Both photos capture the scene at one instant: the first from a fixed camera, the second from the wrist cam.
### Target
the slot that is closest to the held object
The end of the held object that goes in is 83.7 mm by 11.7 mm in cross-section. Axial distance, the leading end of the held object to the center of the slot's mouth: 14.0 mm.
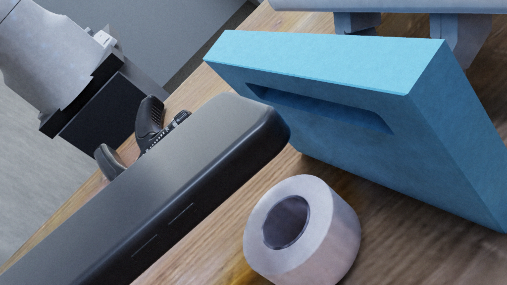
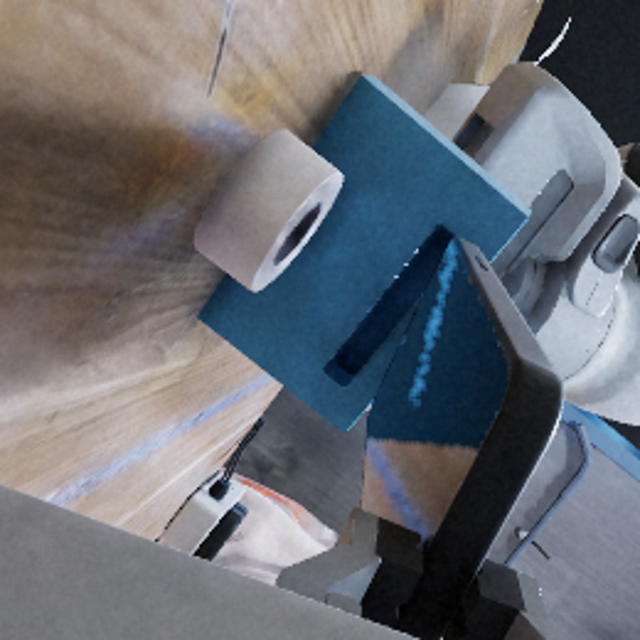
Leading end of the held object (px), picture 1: (254, 106)
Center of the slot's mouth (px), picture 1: (306, 104)
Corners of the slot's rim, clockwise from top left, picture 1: (242, 81), (377, 112), (396, 136), (260, 98)
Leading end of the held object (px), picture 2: (420, 330)
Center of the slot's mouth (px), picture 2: (389, 310)
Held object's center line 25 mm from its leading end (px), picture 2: (422, 349)
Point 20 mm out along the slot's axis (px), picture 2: (378, 323)
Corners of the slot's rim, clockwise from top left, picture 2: (439, 222), (464, 244), (345, 389), (321, 370)
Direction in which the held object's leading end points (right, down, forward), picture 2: [-0.06, -0.32, 0.94]
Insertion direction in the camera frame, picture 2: [0.16, -0.35, 0.92]
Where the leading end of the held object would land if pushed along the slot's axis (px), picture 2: (426, 321)
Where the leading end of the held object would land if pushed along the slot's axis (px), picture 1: (274, 78)
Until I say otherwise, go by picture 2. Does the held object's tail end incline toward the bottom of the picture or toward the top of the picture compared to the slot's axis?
Up
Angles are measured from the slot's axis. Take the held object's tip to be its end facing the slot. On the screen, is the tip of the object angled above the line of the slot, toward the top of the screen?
No
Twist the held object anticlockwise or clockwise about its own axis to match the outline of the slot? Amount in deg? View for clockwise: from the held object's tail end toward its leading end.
Clockwise, 13 degrees
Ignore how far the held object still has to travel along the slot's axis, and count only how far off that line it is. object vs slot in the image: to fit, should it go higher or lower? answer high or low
high
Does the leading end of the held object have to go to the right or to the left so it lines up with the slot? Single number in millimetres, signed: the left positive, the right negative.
16.0
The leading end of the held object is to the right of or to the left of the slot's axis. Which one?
Right
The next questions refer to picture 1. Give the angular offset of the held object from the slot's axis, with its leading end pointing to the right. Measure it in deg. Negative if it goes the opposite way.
13
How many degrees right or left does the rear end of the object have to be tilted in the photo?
13° right.
